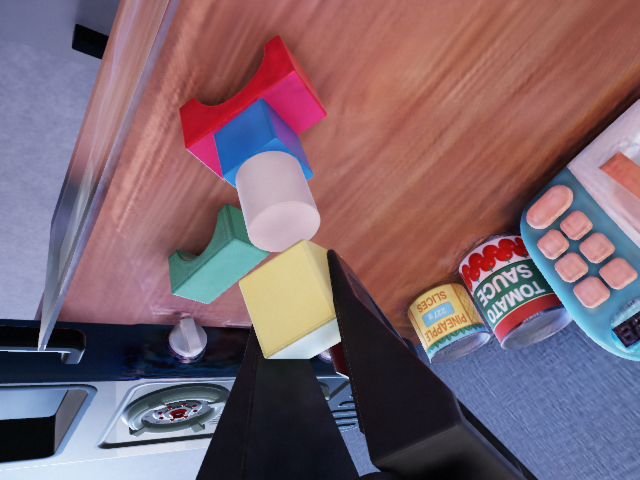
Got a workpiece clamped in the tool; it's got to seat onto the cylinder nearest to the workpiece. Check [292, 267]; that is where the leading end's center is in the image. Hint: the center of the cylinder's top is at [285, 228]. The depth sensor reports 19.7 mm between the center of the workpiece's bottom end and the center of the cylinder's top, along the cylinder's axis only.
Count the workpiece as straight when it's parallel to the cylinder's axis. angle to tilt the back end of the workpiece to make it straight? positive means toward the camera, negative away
+11°
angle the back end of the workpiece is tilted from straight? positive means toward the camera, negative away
-11°
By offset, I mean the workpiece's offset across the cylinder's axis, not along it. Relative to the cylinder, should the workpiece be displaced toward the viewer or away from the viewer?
Away from the viewer
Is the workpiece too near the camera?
Yes
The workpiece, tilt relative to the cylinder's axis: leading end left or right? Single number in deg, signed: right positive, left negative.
-5
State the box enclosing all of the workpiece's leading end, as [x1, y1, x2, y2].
[235, 236, 342, 292]
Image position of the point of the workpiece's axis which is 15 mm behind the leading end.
[308, 304]
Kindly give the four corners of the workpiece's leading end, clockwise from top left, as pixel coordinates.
[235, 281], [303, 236], [342, 255], [283, 292]
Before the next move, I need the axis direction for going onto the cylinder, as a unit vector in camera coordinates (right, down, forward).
[-0.28, -0.75, 0.60]
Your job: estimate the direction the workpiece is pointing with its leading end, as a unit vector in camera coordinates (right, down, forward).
[-0.39, -0.82, 0.42]
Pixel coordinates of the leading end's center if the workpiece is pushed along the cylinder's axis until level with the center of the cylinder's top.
[280, 226]
